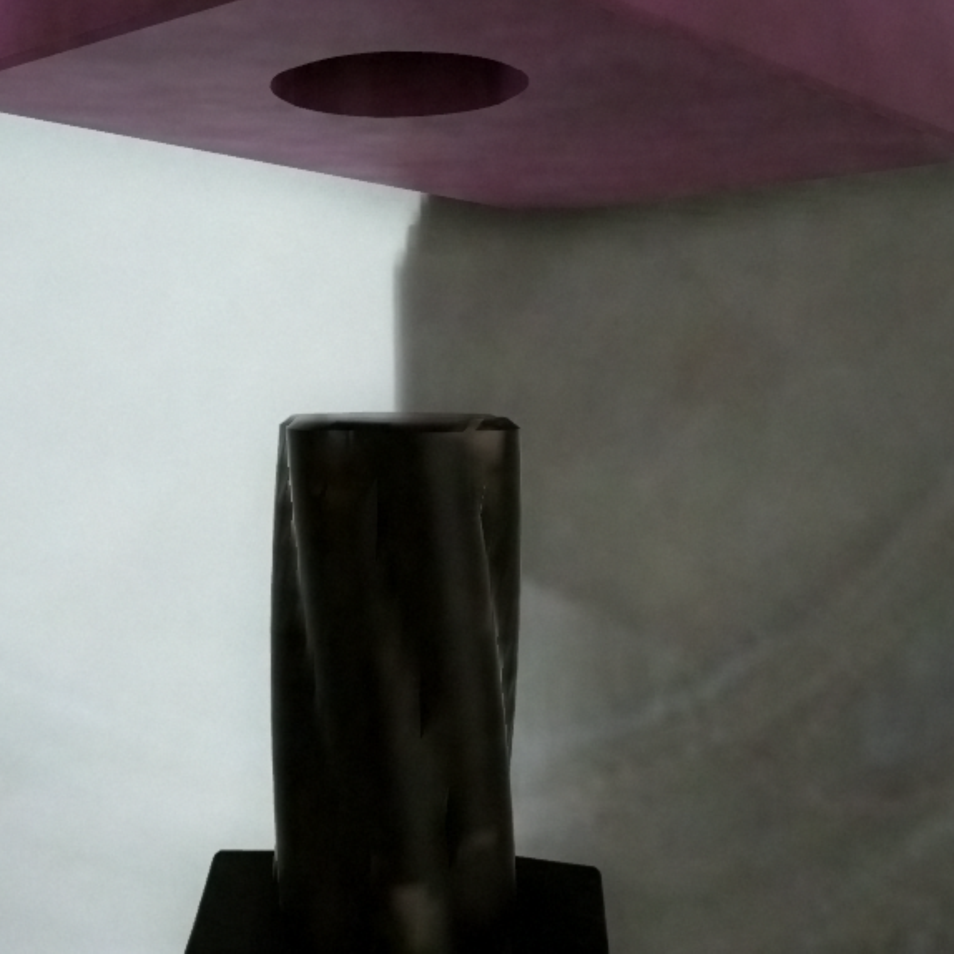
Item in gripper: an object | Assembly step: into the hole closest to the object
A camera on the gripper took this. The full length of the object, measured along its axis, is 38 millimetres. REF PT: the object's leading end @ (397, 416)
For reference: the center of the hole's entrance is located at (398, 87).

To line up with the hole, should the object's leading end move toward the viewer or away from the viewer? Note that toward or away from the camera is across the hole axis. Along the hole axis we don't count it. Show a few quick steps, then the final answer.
Leading end at (397, 416), hole at (398, 87)
Gap along the axis ≈ 21.0 mm
Pushed straight in, it lands at (395, 79)
Its miss has a component of 8.3 px toward the viewer
Scale that way ≈ 3.81 px/mm
Offset = 8.3 / 3.81 = 2.2 mm
Final answer: away
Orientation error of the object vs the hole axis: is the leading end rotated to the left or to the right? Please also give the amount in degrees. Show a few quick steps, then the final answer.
Leading end at (397, 416)
30 mm back along its center line: (396, 911)
If it were straight, that would be at (399, 921)
The difference has a component of 2.9 px to the left
At about 16.64 px/mm, that's 2.9 / 16.64 = 0.2 mm
Its back end leans asin(0.2 / 30) = 0° that way
Final answer: 0 degrees
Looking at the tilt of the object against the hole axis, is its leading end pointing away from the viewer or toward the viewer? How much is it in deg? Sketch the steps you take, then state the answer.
Leading end at (397, 416)
30 mm back along its center line: (396, 911)
If it were straight, that would be at (399, 921)
The difference has a component of 9.0 px away from the viewer
At about 5.3 px/mm, that's 9.0 / 5.3 = 1.7 mm
Its back end leans asin(1.7 / 30) = 3° that way, so its leading end points toward the viewer
Final answer: 3 degrees toward
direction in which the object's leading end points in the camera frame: [0.00, -1.00, 0.03]
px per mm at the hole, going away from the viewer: 3.7
